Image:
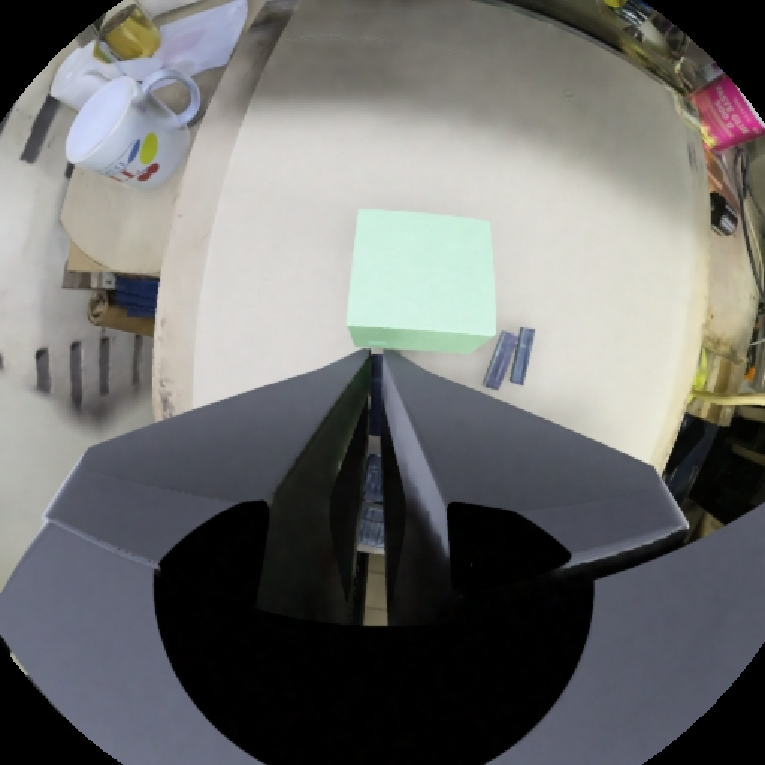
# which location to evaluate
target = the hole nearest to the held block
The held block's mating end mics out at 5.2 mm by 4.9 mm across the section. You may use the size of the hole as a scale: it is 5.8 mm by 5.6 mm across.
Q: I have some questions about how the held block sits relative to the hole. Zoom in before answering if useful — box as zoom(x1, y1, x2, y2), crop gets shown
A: zoom(320, 310, 470, 460)
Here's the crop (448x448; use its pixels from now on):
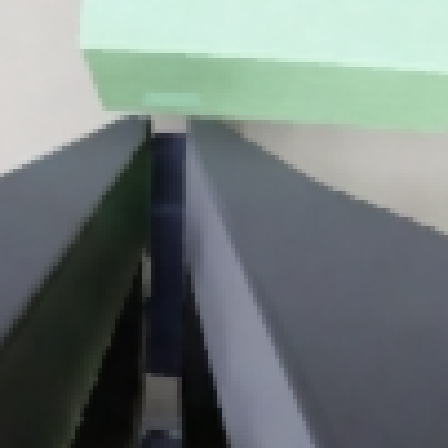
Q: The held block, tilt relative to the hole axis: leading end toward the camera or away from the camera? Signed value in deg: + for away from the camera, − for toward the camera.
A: +0.8
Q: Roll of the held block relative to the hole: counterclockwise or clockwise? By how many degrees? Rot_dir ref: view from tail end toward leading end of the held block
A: Hard to tell from this view: somewhere between 36.0 deg clockwise and 3.0 deg counterclockwise. I'd look again from closer, or from another side.
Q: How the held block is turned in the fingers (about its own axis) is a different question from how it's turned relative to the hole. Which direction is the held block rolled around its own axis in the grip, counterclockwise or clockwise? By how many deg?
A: Can't tell exactly from this view: somewhere between 10.0 deg clockwise and 30.0 deg counterclockwise. I'd look again from closer, or from another side.
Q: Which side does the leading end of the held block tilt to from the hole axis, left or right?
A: left
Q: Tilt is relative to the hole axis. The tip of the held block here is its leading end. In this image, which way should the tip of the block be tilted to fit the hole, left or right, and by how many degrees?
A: Right, 6.0 degrees
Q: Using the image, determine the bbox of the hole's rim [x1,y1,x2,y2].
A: [140, 91, 202, 108]
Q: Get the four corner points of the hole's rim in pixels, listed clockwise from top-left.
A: [140, 91], [202, 95], [201, 108], [143, 104]
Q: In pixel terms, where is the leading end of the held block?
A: [168, 138]
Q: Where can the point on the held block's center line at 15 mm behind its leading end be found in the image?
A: [175, 290]
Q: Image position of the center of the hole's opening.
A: [172, 100]
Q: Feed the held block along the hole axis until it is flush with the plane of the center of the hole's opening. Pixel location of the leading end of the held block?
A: [170, 106]
